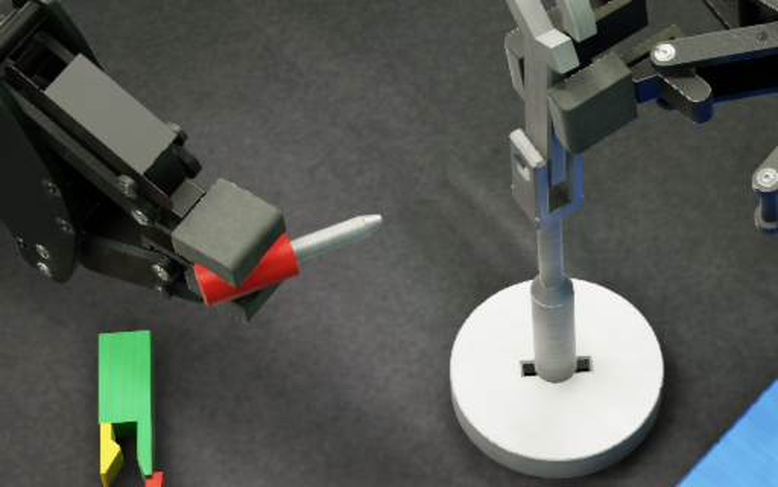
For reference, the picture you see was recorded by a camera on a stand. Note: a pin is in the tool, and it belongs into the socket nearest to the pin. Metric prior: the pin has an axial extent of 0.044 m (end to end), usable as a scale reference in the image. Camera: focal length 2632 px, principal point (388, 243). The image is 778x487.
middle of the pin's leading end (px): (382, 219)
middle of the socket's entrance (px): (522, 167)
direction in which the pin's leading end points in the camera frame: [0.93, -0.34, 0.12]
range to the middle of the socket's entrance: 61.0 cm
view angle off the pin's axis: 83°
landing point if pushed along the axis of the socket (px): (521, 148)
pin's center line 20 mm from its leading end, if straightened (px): (304, 259)

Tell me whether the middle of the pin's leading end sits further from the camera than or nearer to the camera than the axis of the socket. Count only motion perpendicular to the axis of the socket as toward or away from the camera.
nearer

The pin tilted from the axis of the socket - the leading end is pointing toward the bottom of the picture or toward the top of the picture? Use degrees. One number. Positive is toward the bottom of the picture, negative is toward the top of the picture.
7

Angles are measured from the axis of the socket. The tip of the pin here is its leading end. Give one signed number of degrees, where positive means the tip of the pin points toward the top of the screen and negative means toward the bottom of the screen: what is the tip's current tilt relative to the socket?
-7

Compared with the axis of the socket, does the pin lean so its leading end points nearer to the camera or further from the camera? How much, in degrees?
6° nearer

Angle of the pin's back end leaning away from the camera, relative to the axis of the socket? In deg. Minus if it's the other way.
6
